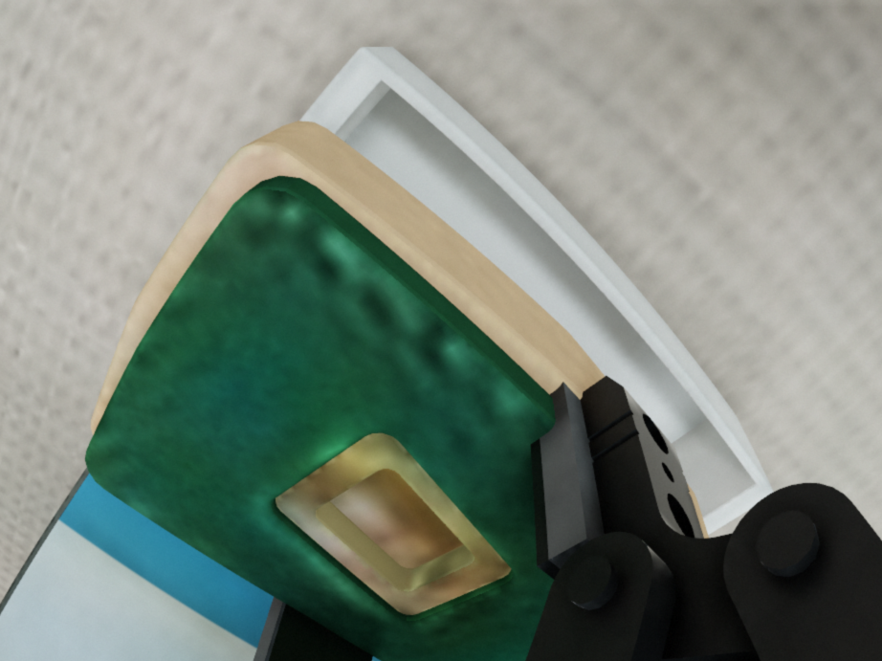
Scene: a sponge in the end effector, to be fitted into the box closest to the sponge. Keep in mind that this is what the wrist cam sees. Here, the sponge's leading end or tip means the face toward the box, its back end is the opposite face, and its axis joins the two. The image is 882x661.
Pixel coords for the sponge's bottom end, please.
(425, 435)
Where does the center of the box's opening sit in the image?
(463, 431)
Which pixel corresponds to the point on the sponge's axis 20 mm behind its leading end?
(414, 506)
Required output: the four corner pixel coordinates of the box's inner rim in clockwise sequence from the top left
(382, 78), (756, 486), (501, 629), (147, 378)
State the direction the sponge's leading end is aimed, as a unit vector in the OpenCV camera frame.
[0.13, -0.64, 0.76]
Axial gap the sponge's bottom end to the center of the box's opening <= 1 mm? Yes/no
No
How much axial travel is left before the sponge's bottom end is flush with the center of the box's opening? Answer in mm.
12 mm
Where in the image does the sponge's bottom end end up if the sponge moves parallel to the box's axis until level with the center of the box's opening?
(431, 400)
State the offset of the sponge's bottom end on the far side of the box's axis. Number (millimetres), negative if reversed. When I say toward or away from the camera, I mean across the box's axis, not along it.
-7
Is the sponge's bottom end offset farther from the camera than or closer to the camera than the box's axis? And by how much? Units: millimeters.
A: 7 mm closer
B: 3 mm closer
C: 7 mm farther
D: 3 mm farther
A
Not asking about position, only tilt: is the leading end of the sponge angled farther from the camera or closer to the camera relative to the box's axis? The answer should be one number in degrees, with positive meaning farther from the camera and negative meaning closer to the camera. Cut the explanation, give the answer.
-1
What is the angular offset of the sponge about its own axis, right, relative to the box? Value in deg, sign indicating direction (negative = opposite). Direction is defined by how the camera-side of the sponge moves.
0
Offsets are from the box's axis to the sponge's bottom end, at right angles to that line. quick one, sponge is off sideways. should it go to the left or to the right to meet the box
to the right
